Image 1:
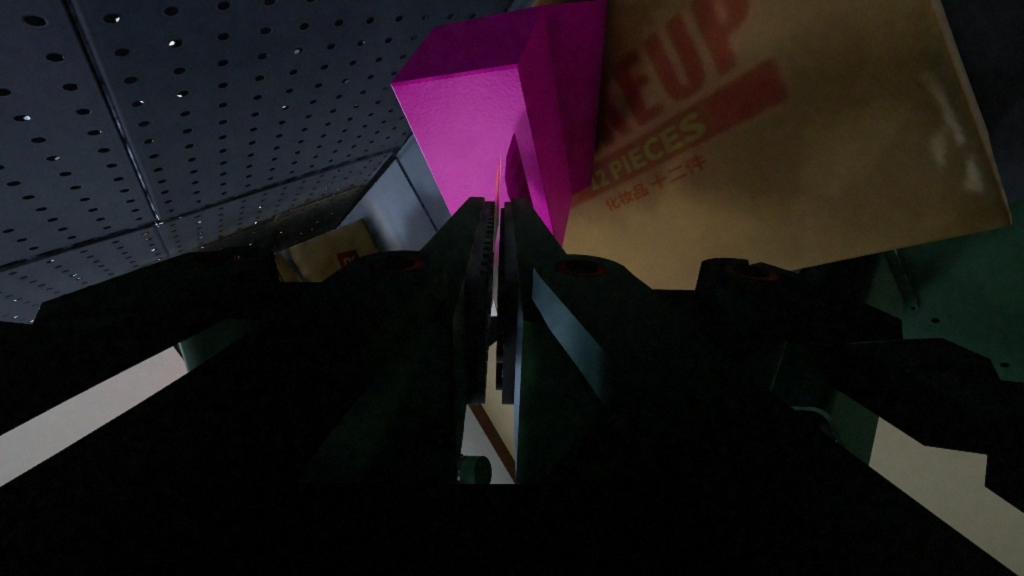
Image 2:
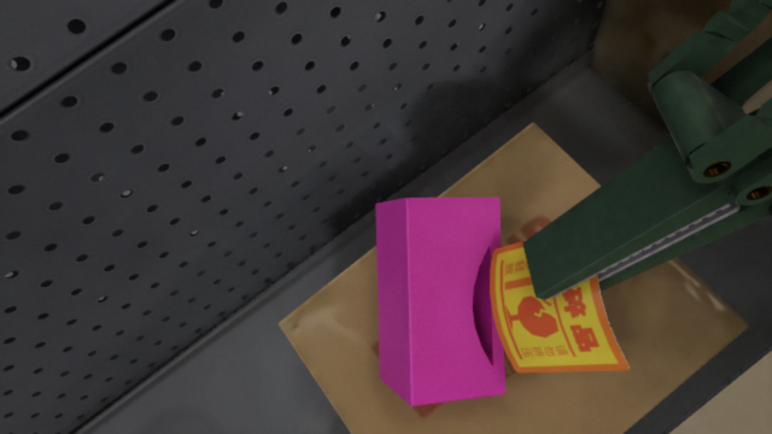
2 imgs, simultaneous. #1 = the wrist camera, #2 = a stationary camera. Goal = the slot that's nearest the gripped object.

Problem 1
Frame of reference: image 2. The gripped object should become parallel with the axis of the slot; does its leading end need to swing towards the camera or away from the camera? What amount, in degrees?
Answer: 12° away
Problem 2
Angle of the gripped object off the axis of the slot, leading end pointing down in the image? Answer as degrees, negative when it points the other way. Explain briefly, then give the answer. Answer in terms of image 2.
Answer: Leading end at (498, 310)
50 mm back along its center line: (601, 294)
If it were straight, that would be at (575, 331)
The difference has a component of 43.5 px up in the image
At about 2.97 px/mm, that's 43.5 / 2.97 = 14.6 mm
Its rear end leans asin(14.6 / 50) = 17° that way, so its leading end points down in the image
So: 17
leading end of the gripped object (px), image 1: (509, 220)
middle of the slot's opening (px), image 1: (518, 194)
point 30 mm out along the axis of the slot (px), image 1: (501, 248)
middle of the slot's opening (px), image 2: (481, 306)
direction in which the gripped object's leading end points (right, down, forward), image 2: [-0.54, 0.25, 0.80]
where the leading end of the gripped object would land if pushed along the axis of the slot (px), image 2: (480, 306)
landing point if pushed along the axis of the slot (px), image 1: (517, 193)
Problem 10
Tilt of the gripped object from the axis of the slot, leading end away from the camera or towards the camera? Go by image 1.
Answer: away
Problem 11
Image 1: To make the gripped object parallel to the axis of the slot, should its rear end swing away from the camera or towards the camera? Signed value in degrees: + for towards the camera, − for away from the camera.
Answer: -19
